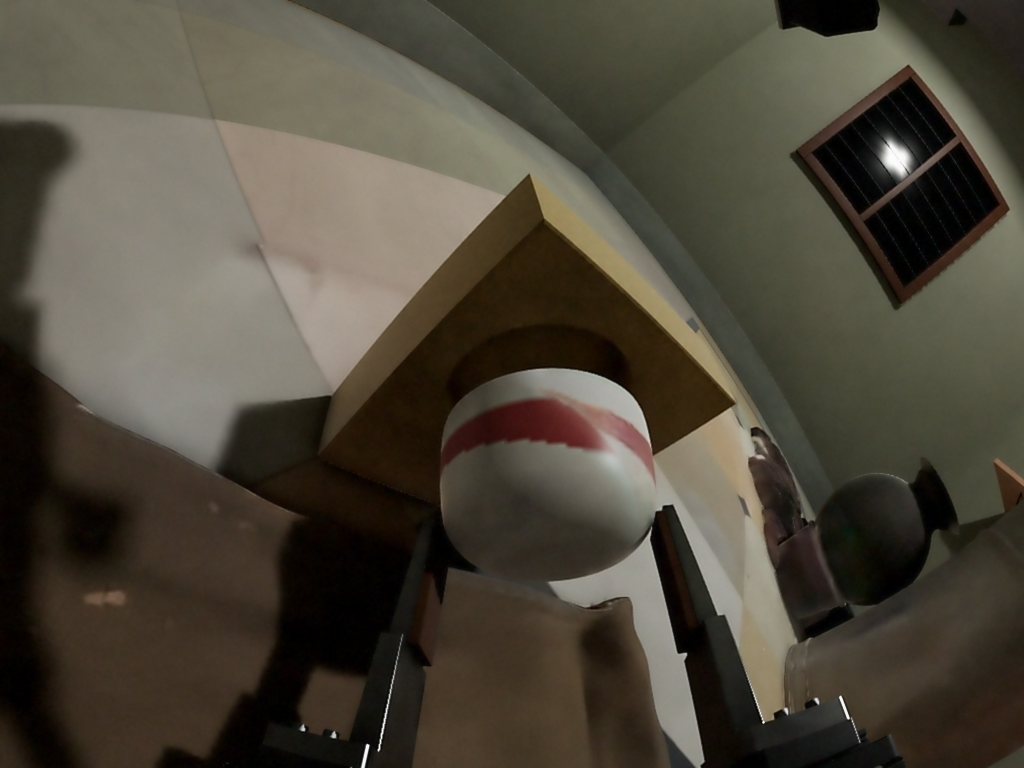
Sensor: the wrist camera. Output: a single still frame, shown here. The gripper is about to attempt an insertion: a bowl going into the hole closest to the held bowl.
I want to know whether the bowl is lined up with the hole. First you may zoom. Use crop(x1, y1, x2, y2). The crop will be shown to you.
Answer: crop(290, 220, 730, 660)
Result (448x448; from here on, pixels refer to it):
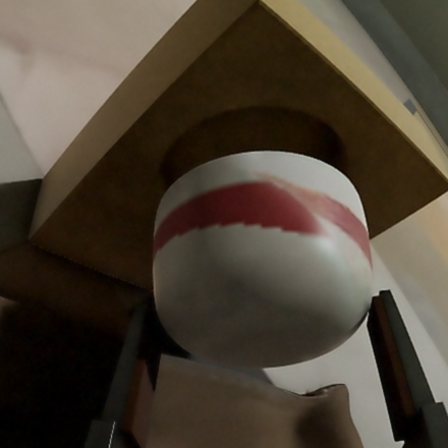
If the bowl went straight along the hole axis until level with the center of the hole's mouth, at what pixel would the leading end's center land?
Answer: (253, 182)
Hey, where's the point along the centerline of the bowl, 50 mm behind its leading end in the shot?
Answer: (267, 348)
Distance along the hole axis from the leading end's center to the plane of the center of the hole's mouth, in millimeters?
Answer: 21 mm
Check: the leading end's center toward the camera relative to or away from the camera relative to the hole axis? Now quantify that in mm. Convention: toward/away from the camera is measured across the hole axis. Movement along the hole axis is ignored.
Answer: 0 mm
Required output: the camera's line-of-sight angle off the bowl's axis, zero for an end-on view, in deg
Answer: 53.6 degrees
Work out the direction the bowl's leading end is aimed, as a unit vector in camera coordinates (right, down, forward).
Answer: [-0.01, -0.72, 0.69]
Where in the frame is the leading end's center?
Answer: (259, 223)
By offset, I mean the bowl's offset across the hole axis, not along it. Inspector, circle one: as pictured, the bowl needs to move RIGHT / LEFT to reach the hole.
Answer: Right
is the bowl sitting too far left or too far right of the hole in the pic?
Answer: too far left
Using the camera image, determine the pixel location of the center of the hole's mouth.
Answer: (254, 181)
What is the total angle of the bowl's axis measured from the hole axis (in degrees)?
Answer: 3.3 degrees
